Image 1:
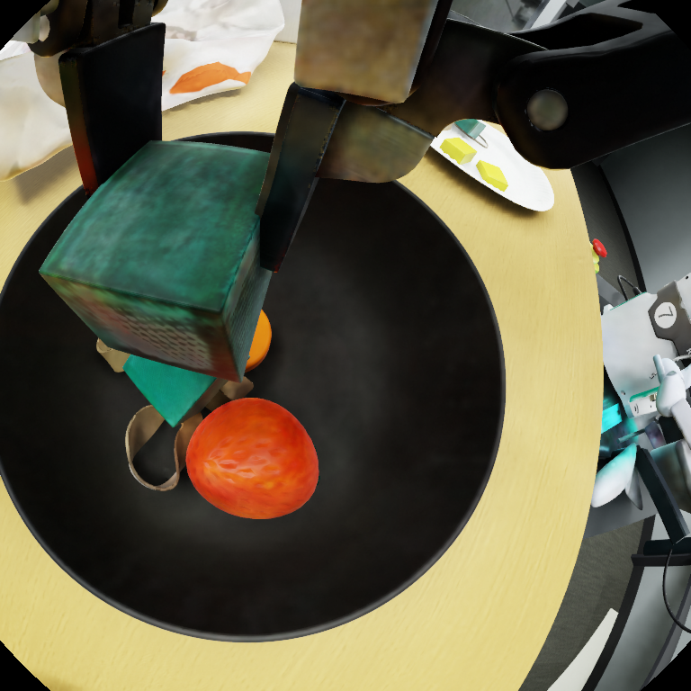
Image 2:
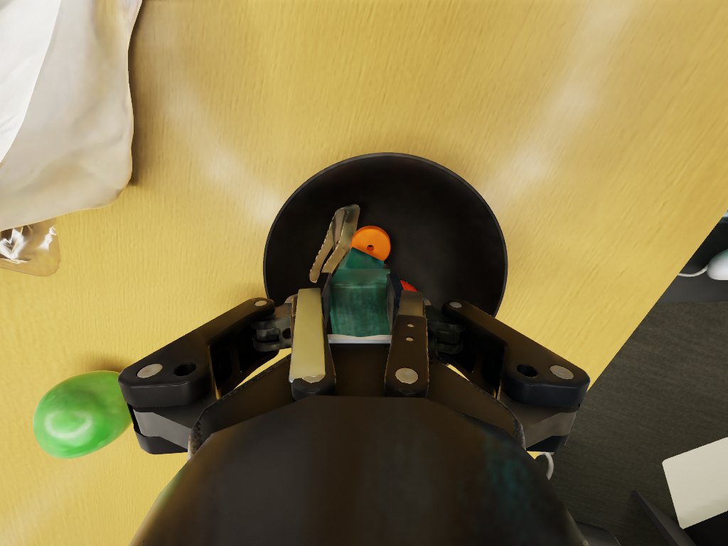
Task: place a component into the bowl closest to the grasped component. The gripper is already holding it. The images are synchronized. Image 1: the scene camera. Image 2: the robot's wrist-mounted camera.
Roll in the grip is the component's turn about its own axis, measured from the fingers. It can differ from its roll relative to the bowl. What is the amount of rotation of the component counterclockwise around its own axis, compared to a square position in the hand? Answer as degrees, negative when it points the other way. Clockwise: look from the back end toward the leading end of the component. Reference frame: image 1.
+5

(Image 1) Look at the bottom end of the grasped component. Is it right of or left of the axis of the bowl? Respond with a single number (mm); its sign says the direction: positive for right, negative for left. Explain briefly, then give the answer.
Leading end at (194, 293), bowl at (243, 299)
Gap along the axis ≈ 4.9 mm
Pushed straight in, it lands at (196, 303)
Its miss has a component of 46.7 px left
Scale that way ≈ 3.78 px/mm
Offset = 46.7 / 3.78 = 12.4 mm
Answer: -12.4

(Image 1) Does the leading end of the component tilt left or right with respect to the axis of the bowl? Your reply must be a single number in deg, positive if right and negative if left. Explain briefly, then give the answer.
Leading end at (194, 293)
20 mm back along its center line: (179, 237)
If it were straight, that would be at (182, 240)
The difference has a component of 3.7 px left
At about 4.99 px/mm, that's 3.7 / 4.99 = 0.7 mm
Its back end leans asin(0.7 / 20) = 2° that way, so its leading end points right
Answer: +2

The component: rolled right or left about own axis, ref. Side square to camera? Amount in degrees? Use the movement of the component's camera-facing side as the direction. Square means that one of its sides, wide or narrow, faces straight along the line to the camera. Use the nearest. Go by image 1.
left, 35 deg

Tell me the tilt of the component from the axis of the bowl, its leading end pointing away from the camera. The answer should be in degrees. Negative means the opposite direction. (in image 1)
-3

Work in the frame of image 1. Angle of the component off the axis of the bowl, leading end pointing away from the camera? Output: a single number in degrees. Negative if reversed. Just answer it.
-3

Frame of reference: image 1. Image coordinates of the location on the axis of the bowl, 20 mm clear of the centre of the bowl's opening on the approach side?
(244, 251)

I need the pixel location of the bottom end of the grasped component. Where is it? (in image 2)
(365, 294)

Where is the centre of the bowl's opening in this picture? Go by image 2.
(382, 285)

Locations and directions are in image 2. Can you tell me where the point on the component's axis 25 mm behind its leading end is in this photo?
(361, 311)

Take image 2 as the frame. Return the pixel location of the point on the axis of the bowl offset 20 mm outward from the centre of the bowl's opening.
(382, 298)

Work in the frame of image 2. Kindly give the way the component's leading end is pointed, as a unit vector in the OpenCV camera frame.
[0.11, -0.34, 0.93]

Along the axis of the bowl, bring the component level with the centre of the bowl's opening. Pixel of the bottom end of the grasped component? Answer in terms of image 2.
(365, 291)
